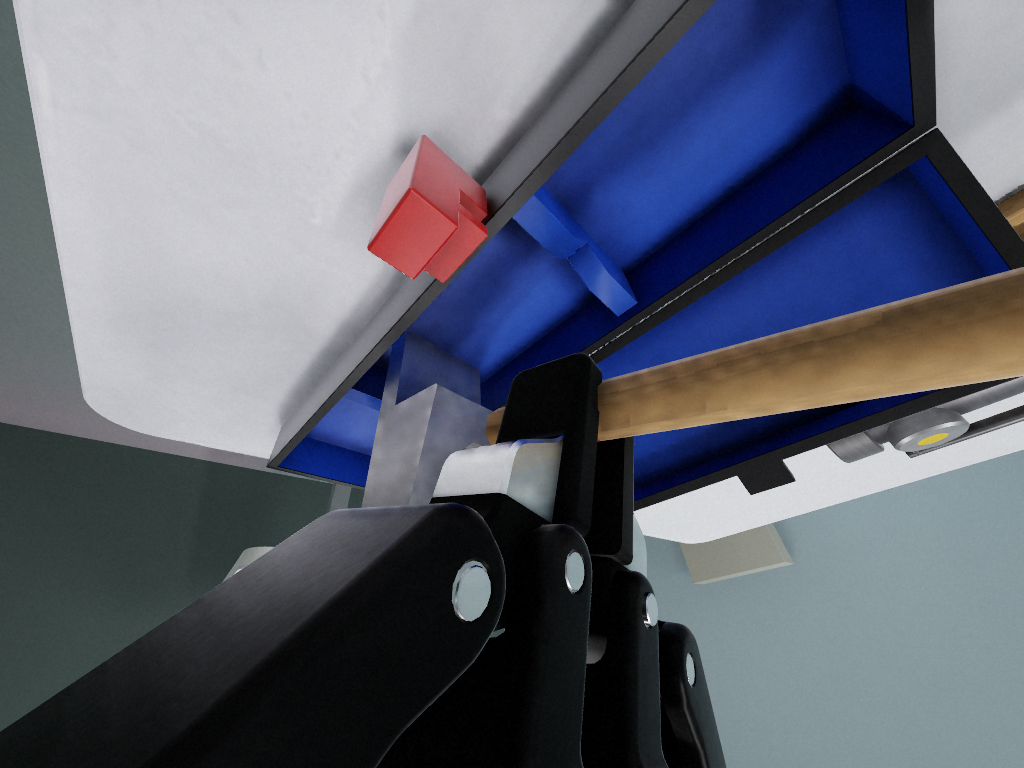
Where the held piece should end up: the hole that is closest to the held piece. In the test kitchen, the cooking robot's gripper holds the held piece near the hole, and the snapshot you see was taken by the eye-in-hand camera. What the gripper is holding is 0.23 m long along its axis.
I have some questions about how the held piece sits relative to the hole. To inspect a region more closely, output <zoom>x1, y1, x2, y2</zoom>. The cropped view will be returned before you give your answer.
<zoom>440, 380, 600, 540</zoom>
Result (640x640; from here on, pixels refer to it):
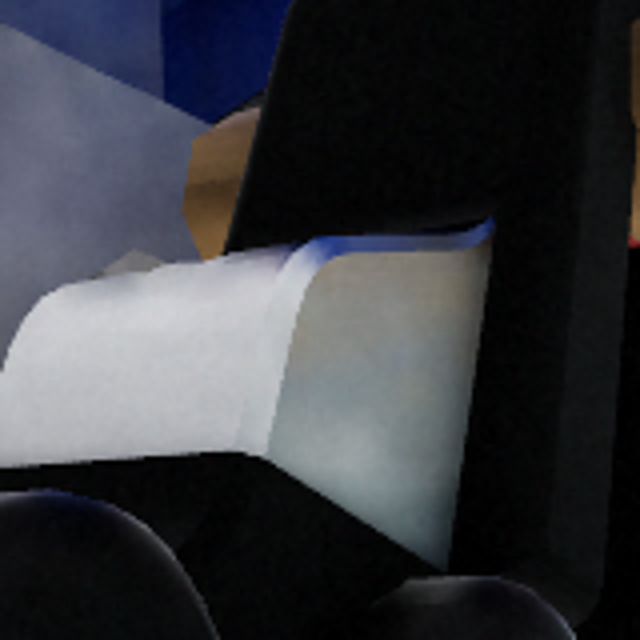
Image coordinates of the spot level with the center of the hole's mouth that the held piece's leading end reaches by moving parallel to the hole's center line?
(126, 244)
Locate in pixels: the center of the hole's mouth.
(149, 345)
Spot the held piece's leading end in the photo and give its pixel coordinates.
(239, 208)
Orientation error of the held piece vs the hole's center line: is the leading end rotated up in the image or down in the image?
Up
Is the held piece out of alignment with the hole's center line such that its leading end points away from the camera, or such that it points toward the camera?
Toward
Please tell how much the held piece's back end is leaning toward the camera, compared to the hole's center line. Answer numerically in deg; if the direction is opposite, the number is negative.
-4.3
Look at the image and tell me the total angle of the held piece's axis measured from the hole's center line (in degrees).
5.7
